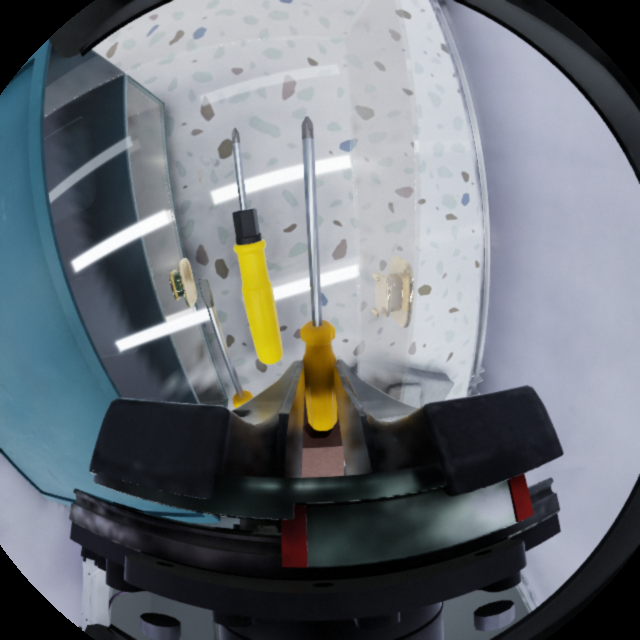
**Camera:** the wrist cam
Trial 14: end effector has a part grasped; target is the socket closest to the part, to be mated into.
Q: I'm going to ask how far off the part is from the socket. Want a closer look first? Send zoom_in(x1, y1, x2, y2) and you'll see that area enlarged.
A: zoom_in(250, 340, 370, 460)
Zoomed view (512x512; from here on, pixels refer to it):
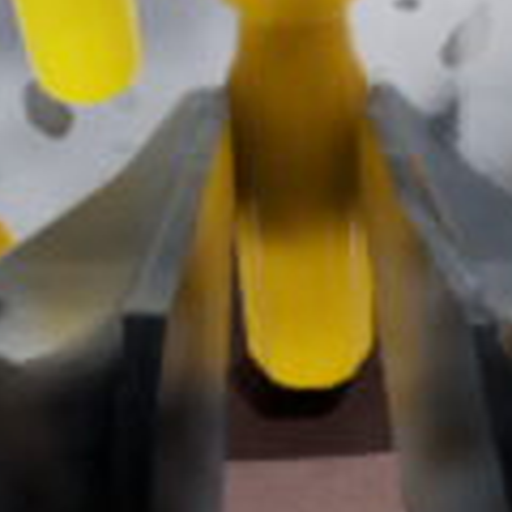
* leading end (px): [310, 351]
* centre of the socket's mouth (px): [294, 373]
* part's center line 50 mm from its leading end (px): [295, 67]
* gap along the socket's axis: 8.2 mm
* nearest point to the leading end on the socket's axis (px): [291, 339]
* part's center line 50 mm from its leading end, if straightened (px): [294, 78]
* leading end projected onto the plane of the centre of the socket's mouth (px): [312, 385]
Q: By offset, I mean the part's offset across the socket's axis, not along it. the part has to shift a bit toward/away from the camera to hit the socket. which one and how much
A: away, 2.5 mm
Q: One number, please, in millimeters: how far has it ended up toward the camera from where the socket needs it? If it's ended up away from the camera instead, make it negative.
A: +2.5 mm
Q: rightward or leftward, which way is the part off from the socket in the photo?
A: rightward
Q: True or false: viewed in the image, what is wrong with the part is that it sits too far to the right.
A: True
